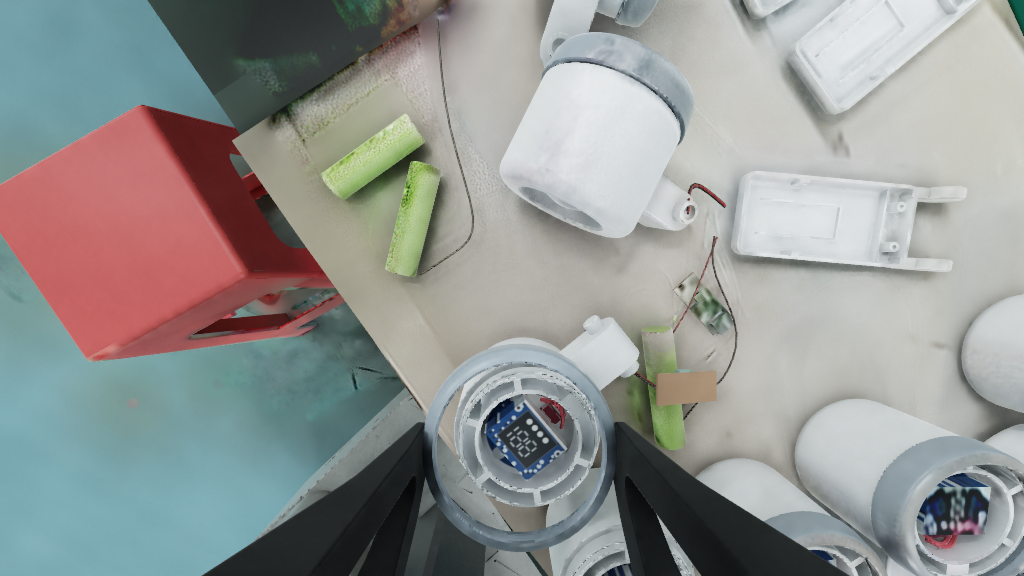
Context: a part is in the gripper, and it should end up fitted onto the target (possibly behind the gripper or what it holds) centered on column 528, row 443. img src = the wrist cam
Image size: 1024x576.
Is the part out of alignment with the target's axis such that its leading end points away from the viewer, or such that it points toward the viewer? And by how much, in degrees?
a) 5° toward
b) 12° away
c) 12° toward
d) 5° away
b
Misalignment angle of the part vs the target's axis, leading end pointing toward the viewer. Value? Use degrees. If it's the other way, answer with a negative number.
-12
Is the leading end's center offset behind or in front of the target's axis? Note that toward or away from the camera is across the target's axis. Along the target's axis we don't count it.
in front
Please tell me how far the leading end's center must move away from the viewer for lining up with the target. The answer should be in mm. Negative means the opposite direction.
11.3
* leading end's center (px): [518, 437]
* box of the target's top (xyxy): [459, 375, 597, 507]
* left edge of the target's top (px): [458, 450]
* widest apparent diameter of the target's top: 139 px
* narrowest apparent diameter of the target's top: 131 px
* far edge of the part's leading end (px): [529, 536]
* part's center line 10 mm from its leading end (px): [519, 448]
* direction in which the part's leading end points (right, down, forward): [0.01, 0.11, 0.99]
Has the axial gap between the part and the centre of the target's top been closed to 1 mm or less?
no
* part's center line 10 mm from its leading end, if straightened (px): [520, 454]
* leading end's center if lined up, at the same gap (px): [531, 469]
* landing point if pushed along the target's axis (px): [517, 414]
